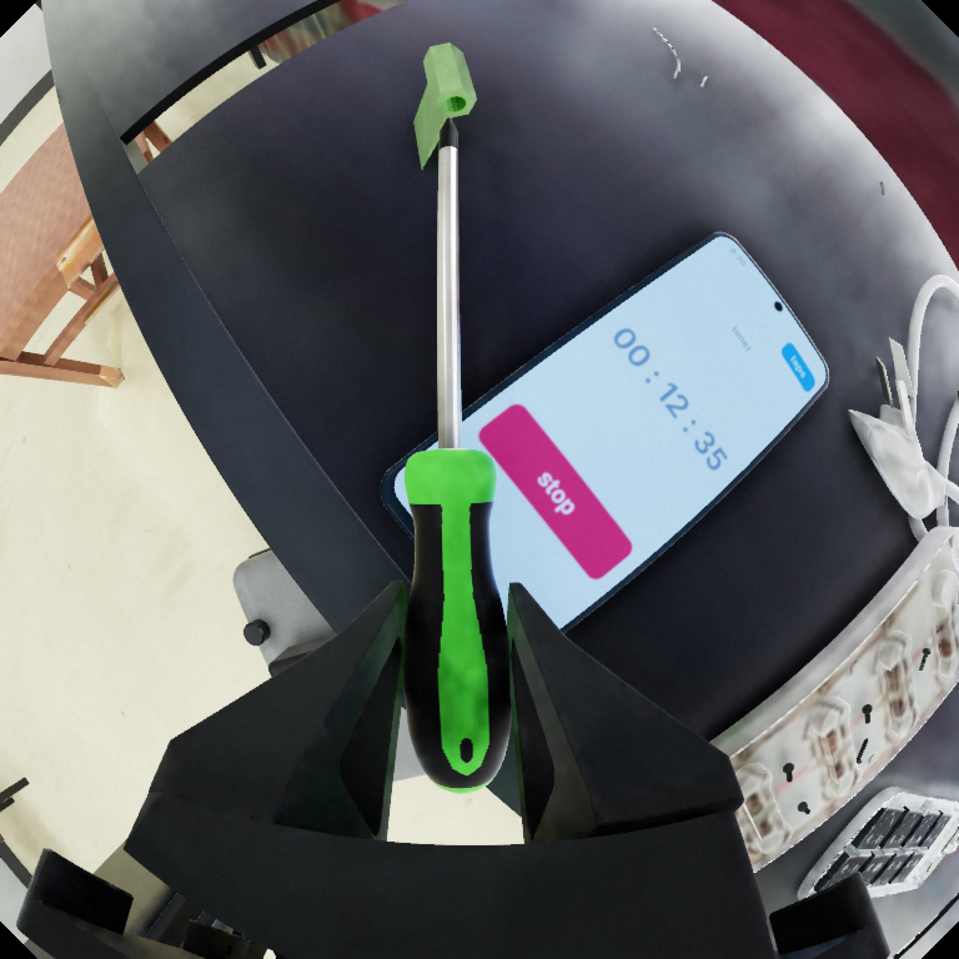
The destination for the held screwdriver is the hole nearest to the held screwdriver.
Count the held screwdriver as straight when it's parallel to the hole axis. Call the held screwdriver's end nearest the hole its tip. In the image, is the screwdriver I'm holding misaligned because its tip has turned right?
Yes
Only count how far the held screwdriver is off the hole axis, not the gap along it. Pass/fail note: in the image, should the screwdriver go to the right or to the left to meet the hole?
To the right
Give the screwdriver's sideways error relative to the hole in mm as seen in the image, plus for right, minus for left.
-3.0 mm
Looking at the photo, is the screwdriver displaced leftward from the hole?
Yes
